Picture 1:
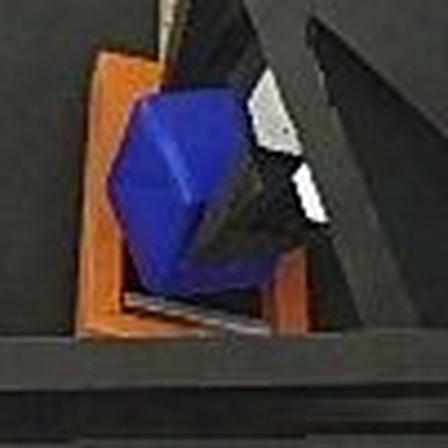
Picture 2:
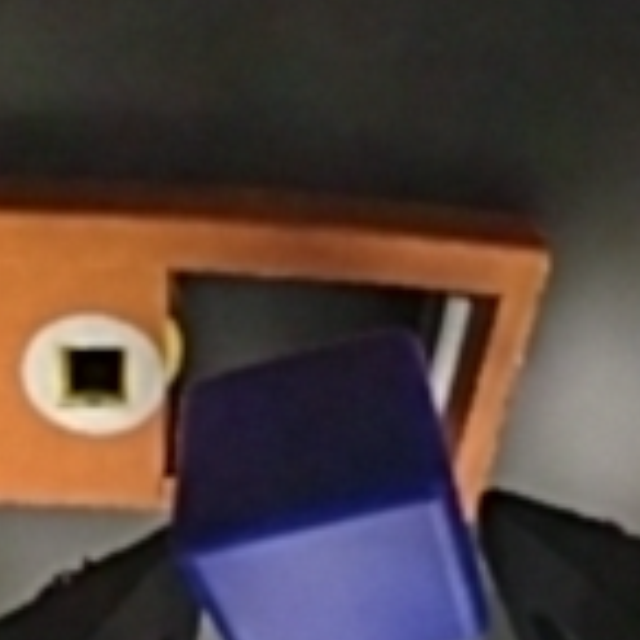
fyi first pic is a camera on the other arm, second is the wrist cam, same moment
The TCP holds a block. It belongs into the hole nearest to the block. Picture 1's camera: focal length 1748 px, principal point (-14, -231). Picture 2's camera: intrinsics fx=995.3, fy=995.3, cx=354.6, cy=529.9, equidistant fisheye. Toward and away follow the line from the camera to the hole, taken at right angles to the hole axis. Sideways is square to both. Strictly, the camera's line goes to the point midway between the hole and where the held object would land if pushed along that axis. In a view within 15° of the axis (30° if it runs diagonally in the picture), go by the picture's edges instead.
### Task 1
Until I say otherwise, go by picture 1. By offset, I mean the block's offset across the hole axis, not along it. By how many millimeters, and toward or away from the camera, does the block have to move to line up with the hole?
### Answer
2 mm away from the camera.
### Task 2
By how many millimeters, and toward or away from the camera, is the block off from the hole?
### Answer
2 mm toward the camera.
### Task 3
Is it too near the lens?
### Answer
Yes
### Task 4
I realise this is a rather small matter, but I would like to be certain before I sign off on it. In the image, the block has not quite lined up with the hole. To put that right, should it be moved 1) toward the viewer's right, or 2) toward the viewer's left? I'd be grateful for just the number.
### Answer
1
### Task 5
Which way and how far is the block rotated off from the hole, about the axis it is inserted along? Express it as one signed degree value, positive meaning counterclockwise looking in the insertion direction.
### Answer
+22°
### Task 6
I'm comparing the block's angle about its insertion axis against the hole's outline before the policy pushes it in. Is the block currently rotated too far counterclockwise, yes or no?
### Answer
Yes.
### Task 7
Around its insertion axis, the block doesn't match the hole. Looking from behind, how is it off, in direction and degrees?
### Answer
Counter-clockwise by 22°
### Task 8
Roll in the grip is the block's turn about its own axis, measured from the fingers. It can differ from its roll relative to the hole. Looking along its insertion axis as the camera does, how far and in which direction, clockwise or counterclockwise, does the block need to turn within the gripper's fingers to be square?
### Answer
It needs to turn 11° clockwise in the fingers.
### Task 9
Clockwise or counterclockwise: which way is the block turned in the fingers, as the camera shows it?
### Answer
counterclockwise
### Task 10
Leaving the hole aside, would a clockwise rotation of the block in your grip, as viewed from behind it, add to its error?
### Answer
No
